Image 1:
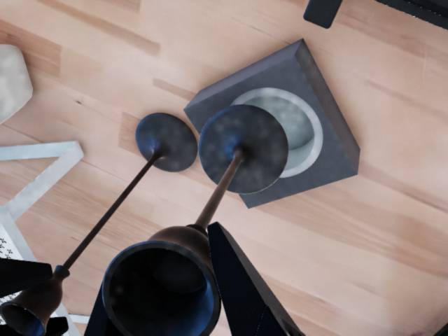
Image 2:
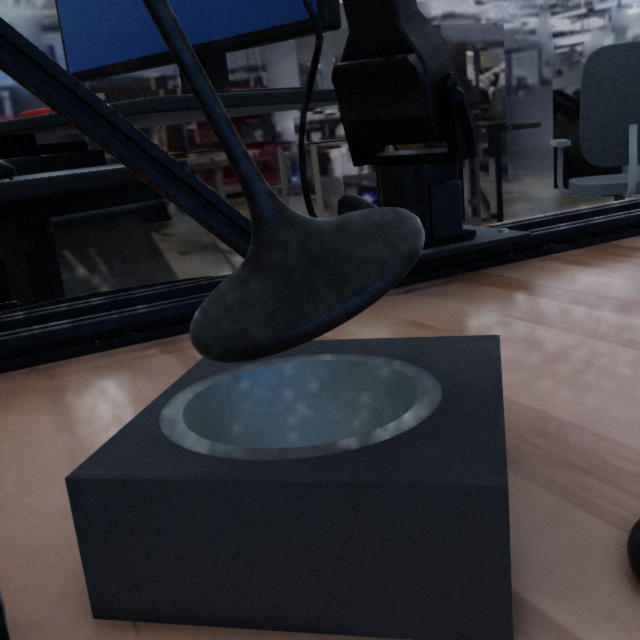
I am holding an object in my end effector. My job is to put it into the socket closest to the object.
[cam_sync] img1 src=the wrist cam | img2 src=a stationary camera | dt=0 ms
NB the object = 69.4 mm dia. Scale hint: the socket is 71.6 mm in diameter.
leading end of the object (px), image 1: [243, 149]
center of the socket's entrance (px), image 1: [271, 135]
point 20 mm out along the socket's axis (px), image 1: [265, 147]
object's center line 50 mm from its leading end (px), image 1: [235, 162]
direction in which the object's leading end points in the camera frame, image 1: [0.14, -0.22, 0.97]
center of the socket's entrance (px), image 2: [300, 397]
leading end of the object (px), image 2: [308, 287]
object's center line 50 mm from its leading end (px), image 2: [218, 118]
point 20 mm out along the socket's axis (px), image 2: [293, 334]
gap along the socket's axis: 37 mm
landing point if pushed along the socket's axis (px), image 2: [321, 413]
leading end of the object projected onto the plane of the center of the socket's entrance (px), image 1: [254, 127]
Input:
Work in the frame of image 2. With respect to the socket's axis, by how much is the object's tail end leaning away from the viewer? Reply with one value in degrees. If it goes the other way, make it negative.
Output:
-9
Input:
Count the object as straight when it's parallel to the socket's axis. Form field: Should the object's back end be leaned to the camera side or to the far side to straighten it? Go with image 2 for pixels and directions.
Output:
The back end should be leaned 9° to the far side.
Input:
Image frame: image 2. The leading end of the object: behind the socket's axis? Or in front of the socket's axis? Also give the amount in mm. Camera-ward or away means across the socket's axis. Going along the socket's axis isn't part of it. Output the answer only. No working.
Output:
in front, 14 mm
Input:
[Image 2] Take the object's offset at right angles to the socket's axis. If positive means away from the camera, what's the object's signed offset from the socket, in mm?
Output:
-14 mm
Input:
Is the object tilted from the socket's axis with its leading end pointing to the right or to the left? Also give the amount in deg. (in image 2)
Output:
right, 21°
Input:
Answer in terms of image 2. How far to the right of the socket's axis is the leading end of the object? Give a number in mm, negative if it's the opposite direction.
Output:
6
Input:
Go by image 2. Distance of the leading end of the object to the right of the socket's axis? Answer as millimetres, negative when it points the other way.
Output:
6
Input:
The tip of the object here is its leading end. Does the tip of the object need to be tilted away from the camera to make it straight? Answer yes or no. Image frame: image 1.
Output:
no
